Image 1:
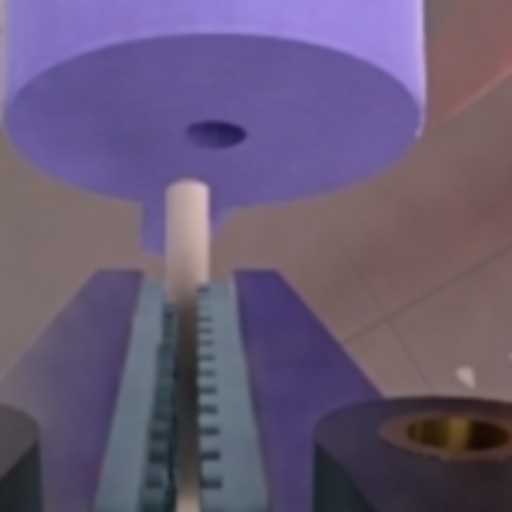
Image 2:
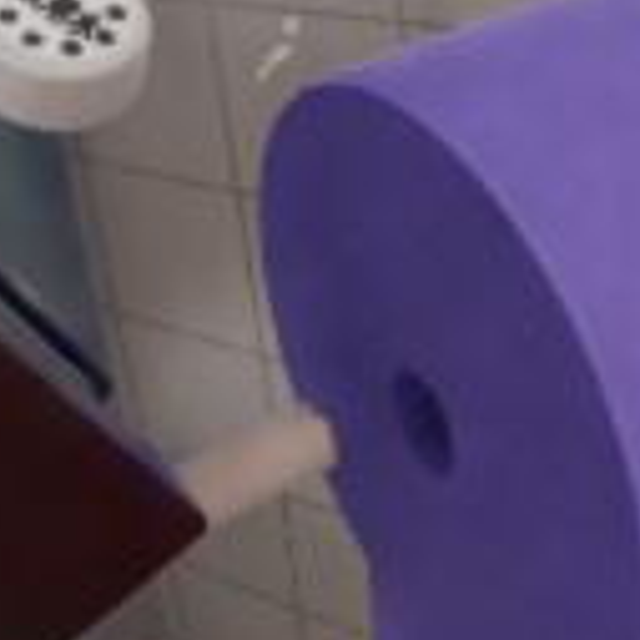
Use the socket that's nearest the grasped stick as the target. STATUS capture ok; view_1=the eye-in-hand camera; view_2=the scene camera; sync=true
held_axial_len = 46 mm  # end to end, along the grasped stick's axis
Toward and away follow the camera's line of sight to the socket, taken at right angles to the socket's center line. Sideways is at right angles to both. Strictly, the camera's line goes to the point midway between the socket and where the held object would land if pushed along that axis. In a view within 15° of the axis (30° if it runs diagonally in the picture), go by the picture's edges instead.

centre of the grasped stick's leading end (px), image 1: [187, 183]
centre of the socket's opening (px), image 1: [213, 135]
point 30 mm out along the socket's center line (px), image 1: [214, 425]
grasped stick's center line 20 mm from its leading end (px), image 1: [188, 380]
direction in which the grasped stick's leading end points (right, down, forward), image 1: [-0.01, -1.00, 0.04]
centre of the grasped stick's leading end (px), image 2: [324, 432]
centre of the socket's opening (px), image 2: [421, 423]
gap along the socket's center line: 5.1 mm
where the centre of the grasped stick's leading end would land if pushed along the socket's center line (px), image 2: [398, 399]
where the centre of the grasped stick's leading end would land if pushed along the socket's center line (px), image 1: [187, 135]
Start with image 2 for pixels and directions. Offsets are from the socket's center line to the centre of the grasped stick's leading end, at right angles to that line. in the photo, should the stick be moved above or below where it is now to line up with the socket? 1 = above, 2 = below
2
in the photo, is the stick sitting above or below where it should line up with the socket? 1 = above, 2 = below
1
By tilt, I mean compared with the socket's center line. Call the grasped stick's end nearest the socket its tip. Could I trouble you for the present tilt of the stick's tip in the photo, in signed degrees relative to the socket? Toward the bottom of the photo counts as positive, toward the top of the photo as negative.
-4°
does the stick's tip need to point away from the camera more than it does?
yes
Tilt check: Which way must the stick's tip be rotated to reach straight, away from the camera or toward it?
The tip must be rotated 4° away from the camera.
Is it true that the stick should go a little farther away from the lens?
No
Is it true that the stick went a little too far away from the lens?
Yes
